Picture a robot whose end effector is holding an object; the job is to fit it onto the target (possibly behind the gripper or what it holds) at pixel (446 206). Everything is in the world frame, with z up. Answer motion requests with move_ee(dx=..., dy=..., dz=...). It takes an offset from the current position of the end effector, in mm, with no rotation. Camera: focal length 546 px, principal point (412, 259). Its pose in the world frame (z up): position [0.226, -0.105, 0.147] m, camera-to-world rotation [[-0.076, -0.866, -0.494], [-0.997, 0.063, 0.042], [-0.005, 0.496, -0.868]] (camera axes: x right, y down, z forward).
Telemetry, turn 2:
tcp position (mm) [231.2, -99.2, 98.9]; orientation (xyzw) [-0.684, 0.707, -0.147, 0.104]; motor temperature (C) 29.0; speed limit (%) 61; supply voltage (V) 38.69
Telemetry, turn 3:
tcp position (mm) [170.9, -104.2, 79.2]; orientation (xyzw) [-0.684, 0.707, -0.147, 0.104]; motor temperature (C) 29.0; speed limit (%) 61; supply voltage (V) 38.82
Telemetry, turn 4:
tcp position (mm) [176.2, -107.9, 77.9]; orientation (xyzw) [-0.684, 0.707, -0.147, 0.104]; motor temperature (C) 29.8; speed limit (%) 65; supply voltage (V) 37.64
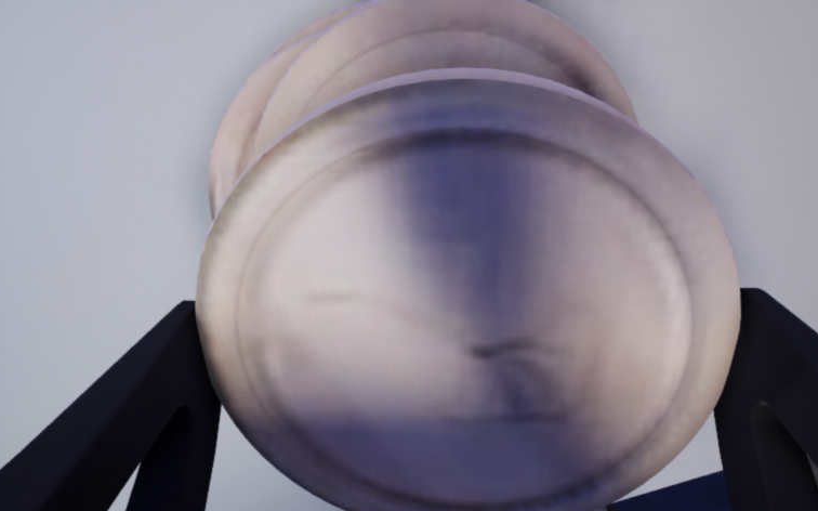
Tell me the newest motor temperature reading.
29.8 C

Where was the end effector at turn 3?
[170.9, -104.2, 79.2]

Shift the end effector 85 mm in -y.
move_ee(dx=0.0, dy=-85.0, dz=0.0)

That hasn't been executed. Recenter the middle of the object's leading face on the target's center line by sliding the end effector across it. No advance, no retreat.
move_ee(dx=7.4, dy=-0.1, dz=0.0)
